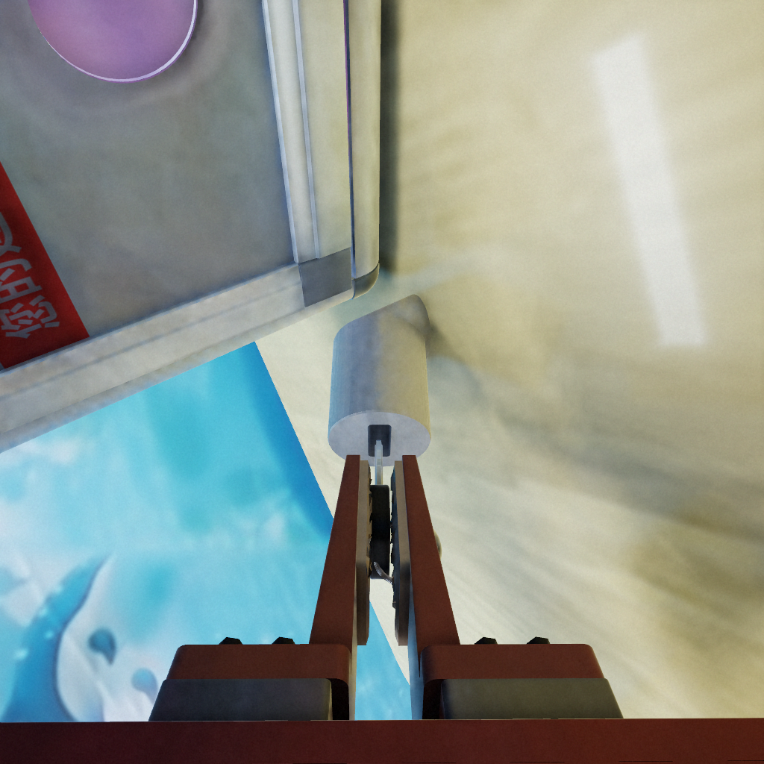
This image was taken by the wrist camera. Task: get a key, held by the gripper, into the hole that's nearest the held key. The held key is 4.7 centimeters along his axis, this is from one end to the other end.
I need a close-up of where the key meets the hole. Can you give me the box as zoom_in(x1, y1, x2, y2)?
zoom_in(230, 370, 550, 690)
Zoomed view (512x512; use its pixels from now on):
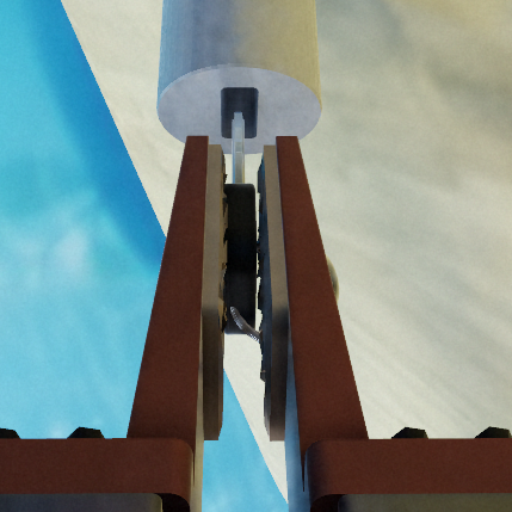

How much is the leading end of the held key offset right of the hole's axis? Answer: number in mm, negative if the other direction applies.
-0.2

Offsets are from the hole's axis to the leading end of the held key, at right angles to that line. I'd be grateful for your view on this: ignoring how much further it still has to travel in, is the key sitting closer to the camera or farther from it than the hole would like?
closer

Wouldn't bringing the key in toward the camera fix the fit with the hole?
No

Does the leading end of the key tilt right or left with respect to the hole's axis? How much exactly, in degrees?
0 deg

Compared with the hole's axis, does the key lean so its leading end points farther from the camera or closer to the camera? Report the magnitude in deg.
Farther, 19 deg

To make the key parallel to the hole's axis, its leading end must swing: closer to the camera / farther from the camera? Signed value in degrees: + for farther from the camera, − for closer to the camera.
-19

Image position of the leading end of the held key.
[238, 113]

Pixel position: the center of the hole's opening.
[239, 113]

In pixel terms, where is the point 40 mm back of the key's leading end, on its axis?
[239, 282]

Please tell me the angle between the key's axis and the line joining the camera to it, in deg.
39 deg

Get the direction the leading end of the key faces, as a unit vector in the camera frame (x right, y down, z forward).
[-0.01, -0.55, 0.83]

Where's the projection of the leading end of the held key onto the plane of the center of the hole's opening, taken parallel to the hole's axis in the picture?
[238, 112]

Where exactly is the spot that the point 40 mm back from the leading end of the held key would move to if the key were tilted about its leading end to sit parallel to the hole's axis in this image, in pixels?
[238, 327]

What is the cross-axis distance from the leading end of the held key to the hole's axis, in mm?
0.7 mm
